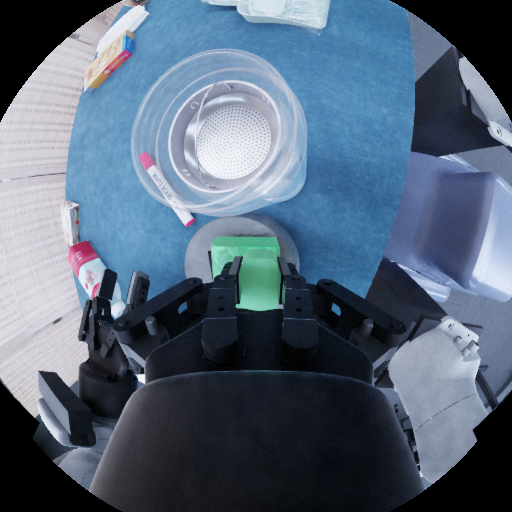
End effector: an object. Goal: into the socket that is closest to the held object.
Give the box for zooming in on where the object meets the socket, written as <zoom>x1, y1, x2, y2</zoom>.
<zoom>180, 200, 330, 350</zoom>
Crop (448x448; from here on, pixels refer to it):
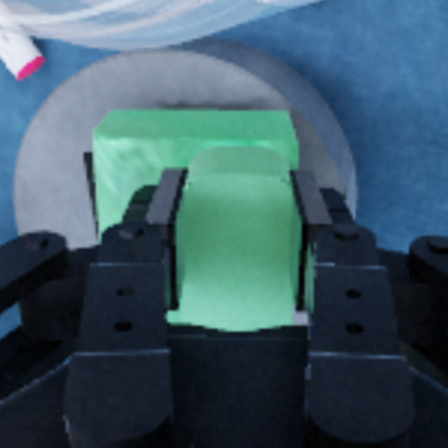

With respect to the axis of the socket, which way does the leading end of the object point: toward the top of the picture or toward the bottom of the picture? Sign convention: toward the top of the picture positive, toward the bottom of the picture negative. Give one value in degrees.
0

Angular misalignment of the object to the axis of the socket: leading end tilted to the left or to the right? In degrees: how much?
left, 13 deg

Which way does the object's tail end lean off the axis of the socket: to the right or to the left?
right

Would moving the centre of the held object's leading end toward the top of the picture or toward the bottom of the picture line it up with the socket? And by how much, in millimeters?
down, 19.7 mm

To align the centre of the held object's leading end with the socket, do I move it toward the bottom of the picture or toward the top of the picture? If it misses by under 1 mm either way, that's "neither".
down

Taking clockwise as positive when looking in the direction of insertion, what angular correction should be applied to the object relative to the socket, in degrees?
-6°

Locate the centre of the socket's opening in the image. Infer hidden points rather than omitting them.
(166, 232)

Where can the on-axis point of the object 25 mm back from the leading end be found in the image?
(194, 229)

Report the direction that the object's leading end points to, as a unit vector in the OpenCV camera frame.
[0.02, -0.31, 0.95]

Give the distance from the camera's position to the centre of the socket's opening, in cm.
23.0 cm

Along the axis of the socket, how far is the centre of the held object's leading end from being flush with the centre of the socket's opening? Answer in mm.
12.0 mm

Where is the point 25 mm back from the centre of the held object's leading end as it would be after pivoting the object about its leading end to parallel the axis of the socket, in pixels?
(176, 228)

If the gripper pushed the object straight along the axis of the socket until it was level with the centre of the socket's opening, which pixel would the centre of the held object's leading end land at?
(208, 188)
